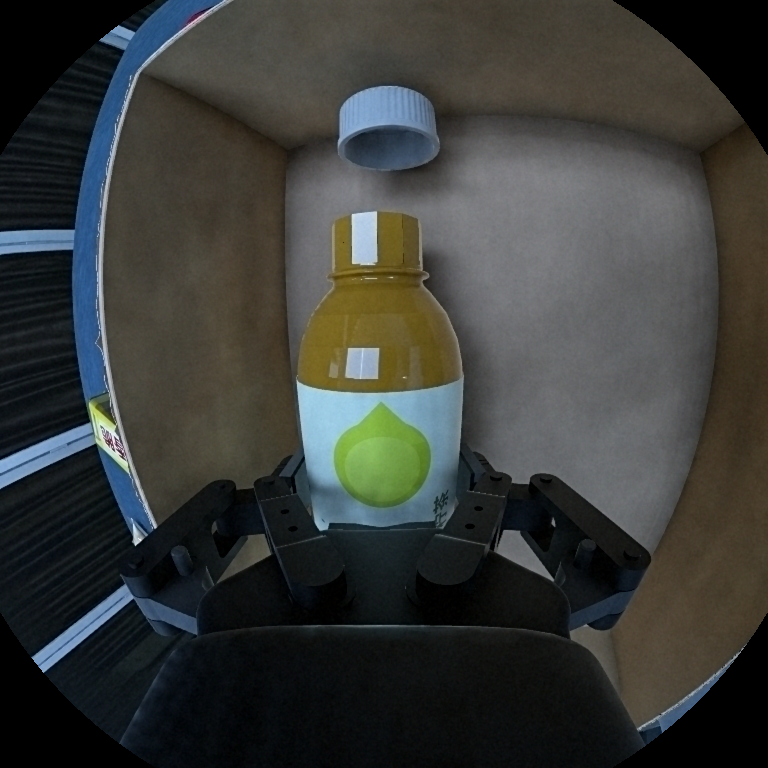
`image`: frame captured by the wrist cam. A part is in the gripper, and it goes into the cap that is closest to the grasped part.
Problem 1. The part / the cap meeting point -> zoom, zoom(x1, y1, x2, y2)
zoom(200, 40, 650, 490)
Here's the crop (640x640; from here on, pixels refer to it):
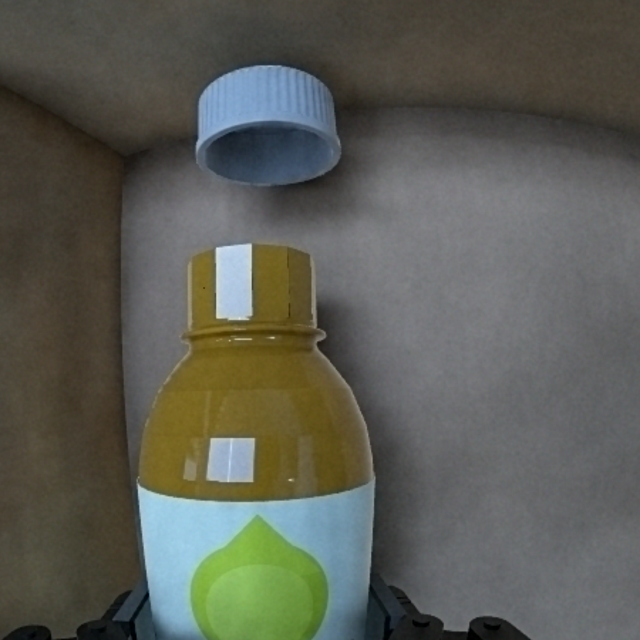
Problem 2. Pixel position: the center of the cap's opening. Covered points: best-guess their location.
(268, 157)
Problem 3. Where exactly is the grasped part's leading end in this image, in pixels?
(251, 263)
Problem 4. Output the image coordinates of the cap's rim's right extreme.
(333, 158)
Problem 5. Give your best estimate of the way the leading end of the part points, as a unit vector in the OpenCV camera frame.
[-0.02, -0.97, -0.23]
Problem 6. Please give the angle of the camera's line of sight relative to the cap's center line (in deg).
61
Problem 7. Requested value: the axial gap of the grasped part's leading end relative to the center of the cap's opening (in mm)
33.1
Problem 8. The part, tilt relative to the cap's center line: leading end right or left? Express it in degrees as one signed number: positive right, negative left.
1
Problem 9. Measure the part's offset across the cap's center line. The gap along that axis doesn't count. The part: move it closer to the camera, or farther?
Closer
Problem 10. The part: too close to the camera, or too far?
Too far
